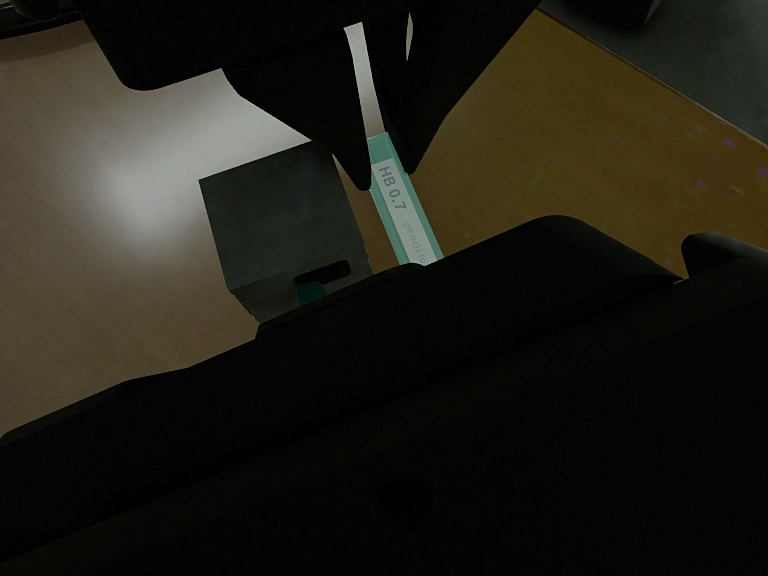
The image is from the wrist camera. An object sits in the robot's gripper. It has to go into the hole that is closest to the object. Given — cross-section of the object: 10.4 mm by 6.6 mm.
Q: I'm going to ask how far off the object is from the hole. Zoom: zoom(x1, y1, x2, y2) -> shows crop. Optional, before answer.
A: zoom(210, 200, 380, 370)
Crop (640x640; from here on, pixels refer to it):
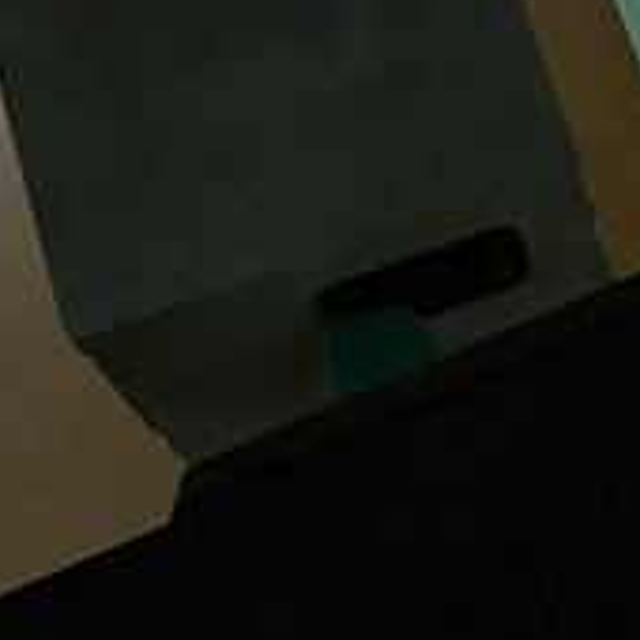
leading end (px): (367, 320)
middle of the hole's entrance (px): (423, 287)
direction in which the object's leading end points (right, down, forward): [-0.32, -0.87, 0.38]
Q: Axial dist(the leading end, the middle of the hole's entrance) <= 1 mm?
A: yes
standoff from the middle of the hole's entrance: 0.3 mm
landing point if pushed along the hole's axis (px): (366, 315)
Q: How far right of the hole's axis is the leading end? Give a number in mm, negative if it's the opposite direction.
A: -3.8
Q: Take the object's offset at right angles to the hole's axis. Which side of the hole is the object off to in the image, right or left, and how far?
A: Left, 3.8 mm
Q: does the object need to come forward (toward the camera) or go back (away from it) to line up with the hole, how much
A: forward, 1.5 mm
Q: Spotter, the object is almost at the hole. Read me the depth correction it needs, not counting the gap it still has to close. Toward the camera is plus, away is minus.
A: +1.5 mm
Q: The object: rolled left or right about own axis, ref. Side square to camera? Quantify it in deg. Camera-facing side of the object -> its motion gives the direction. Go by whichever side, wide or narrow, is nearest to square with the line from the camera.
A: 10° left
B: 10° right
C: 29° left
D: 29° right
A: B
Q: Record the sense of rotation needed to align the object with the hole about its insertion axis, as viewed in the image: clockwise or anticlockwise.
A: anticlockwise
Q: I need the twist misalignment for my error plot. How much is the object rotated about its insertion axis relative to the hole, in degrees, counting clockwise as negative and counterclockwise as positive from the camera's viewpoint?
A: -15°
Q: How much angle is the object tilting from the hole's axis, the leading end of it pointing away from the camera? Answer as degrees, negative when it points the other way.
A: 1
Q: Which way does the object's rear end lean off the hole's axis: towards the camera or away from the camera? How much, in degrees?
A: towards, 1°
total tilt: 1°
